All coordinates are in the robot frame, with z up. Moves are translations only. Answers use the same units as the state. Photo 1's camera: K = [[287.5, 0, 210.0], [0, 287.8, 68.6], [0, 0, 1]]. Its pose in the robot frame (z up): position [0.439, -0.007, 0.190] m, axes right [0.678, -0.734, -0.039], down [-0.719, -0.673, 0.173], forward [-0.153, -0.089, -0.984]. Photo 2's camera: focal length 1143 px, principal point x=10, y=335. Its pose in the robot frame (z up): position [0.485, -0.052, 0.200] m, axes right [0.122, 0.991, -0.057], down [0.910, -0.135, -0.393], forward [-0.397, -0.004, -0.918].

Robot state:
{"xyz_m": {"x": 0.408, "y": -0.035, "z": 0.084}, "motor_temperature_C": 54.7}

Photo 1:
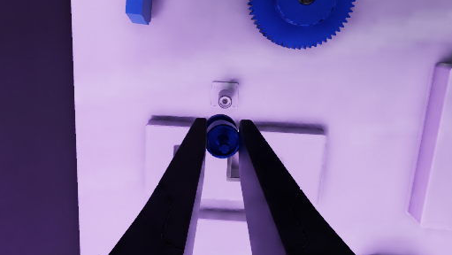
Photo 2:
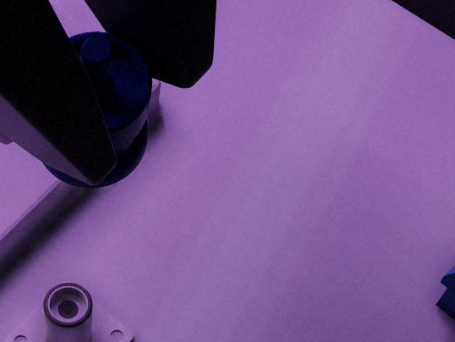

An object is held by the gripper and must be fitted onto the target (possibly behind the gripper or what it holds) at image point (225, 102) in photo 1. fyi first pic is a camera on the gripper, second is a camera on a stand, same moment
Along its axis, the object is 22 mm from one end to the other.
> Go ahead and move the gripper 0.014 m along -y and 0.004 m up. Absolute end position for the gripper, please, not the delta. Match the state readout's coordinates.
{"x": 0.408, "y": -0.049, "z": 0.088}
